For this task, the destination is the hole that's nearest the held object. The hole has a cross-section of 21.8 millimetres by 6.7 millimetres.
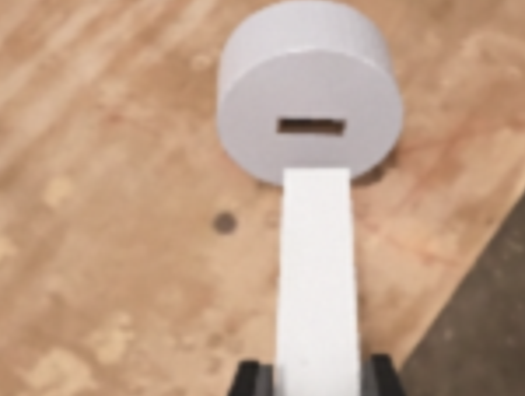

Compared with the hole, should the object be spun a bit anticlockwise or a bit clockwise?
clockwise
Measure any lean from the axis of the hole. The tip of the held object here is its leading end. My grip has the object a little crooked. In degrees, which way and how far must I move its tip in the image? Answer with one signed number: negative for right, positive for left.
3.9°
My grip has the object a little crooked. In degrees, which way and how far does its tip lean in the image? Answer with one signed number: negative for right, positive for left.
-3.9°
